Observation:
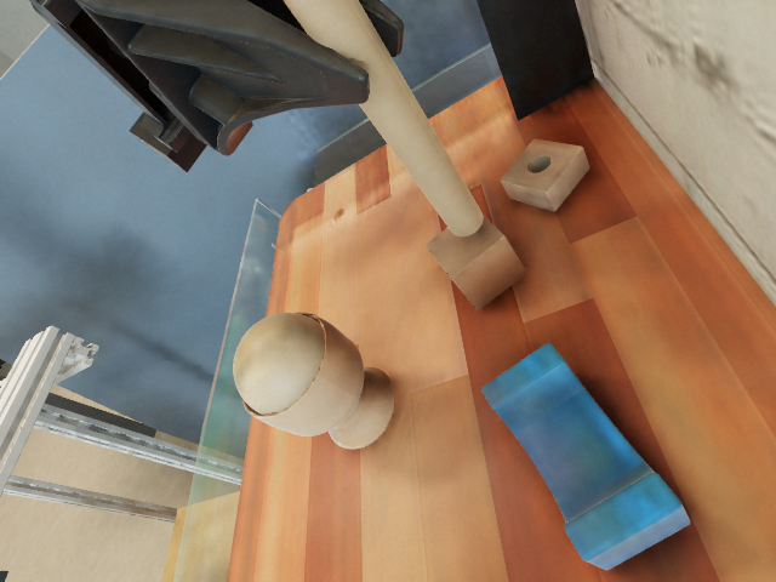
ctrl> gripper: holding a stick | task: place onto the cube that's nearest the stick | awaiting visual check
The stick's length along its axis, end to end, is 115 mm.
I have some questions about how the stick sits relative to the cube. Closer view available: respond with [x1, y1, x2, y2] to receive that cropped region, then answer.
[340, 90, 580, 330]
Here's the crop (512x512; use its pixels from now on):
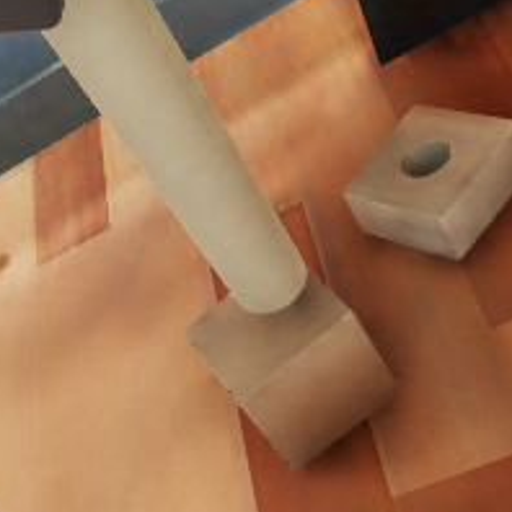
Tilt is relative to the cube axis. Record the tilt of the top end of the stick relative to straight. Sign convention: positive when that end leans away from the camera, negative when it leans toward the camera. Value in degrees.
-10°
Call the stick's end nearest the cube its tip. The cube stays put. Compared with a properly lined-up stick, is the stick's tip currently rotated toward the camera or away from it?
The tip is rotated 10° away from the camera.
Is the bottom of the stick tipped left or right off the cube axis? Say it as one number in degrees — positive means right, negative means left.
-1
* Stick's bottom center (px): (270, 281)
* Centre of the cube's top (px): (262, 321)
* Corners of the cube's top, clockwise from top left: (181, 330), (285, 246), (354, 311), (237, 403)
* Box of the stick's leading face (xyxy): [235, 249, 307, 314]
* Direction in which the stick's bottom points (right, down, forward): [0.47, 0.40, 0.79]
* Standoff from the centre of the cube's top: 0.008 m
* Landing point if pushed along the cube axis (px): (286, 304)
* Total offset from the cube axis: 0.006 m
